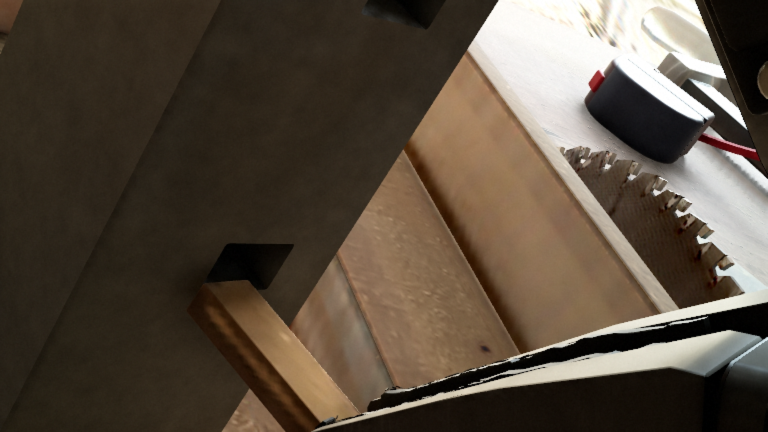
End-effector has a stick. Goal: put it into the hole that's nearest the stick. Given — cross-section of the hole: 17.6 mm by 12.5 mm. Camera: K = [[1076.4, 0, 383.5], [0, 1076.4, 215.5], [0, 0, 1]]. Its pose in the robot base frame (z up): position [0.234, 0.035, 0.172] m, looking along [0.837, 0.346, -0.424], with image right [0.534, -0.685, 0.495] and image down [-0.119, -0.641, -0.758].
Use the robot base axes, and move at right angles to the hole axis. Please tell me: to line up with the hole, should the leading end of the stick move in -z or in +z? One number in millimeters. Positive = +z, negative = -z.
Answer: 4.0
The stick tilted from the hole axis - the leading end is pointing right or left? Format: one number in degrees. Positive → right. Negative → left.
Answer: -5.1
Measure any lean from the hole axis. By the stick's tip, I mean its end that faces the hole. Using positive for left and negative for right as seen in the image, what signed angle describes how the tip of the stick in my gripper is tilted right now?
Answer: 5.1°
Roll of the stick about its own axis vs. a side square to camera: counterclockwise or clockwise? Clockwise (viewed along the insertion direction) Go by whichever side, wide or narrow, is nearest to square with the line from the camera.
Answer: Counterclockwise
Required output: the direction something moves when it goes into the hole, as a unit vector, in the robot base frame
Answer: [0.22, 0.97, 0.00]
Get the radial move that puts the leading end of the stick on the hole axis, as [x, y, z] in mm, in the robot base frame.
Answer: [7.2, -1.7, 4.0]
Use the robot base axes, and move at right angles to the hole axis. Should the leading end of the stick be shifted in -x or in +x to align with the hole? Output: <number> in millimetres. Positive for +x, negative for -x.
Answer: 7.2
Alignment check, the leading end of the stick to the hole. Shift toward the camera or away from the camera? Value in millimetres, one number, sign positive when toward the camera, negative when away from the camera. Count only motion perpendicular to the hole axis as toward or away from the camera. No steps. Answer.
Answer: -3.1
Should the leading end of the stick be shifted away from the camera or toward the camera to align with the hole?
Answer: Away
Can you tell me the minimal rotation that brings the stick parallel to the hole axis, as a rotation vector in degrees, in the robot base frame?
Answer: [-2, 0, -10]
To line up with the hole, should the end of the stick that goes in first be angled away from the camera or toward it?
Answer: away
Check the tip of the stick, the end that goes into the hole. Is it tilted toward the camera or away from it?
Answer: Toward the camera
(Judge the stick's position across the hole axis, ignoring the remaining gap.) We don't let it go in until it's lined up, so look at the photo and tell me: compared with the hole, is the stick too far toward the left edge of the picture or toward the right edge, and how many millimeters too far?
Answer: Toward the left edge, 7.8 mm
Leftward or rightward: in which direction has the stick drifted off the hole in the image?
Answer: Leftward
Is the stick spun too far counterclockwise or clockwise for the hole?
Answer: Clockwise
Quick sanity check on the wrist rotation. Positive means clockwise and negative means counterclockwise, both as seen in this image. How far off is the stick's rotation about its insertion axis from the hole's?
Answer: 2.8°
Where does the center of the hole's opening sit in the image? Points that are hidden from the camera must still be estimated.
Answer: [247, 267]
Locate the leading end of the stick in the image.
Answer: [215, 292]
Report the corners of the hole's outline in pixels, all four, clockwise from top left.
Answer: [226, 243], [295, 244], [267, 289], [198, 291]
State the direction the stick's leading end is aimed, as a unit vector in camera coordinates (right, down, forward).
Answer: [-0.64, -0.67, 0.38]
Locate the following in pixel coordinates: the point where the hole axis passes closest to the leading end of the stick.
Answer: [254, 276]
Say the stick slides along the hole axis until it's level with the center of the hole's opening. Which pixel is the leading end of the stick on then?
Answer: [209, 283]
